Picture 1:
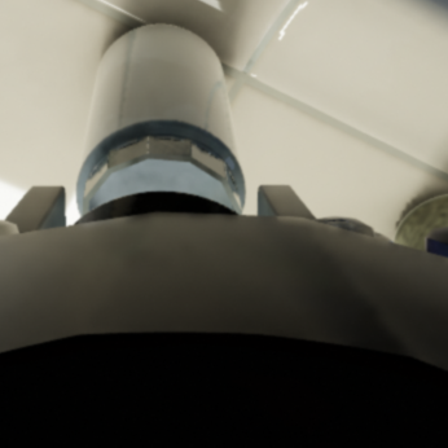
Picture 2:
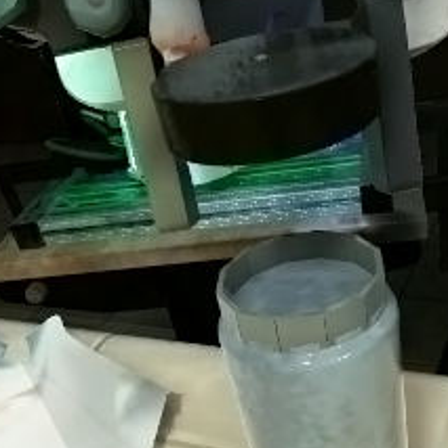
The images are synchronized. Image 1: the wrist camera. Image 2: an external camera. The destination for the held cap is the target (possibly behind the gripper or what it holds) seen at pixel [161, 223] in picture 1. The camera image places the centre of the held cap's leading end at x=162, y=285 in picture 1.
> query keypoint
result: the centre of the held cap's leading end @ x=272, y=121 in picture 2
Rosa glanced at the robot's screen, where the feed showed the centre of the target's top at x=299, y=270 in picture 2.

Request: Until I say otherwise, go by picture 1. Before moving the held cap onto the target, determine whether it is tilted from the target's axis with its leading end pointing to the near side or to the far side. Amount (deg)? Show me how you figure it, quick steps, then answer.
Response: If it were straight, the held cap would be seen about 39° from end-on
It's seen about 40° from end-on
Its tail end leans 40 - 39 = 1° to the far side, so its leading end points to the near side
Answer: 1° to the near side
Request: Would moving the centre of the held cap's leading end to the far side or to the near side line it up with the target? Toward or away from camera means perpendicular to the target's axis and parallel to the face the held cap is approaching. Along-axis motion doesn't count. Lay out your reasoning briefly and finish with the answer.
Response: Picture 1: leading end at x=162, y=285, target at x=161, y=223
Picture 2: leading end at x=272, y=121, target at x=299, y=270
Let g be the gap along the axis, d the offset away from picture 1's camera, and s the offset to the right in picture 1
s ≈ 0.0 mm
In picture 1 it looks 11.9 mm out along the axis: 0.57 g + 0.82 d = 11.9
In picture 2 it looks 30.7 mm out along the axis: 0.87 g - 0.5 d + 0.01 s = 30.7
Solving: g = 31.2 mm, d = -7.2 mm
Answer: far side
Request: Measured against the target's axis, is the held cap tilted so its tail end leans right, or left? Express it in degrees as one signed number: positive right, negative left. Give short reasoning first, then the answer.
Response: Leading end at x=162, y=285
10 mm back along its center line: x=161, y=321
If it were straight, that would be at x=162, y=320
The difference has a component of 0.6 px left
At about 5.48 px/mm, that's 0.6 / 5.48 = 0.1 mm
Its tail end leans asin(0.1 / 10) = 1° that way, so its leading end points right
Answer: -1
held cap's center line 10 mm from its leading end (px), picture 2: x=263, y=70
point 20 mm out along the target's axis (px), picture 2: x=284, y=187
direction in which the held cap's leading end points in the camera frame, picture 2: [0.17, 0.77, 0.62]
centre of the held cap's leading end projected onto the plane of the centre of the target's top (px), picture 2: x=295, y=255
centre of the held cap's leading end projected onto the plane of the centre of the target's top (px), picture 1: x=161, y=198
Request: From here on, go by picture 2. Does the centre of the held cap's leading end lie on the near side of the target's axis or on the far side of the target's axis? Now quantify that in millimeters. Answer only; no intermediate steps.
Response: 7.1 mm to the far side
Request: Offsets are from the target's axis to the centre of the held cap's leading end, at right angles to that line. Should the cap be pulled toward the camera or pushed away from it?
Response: pulled
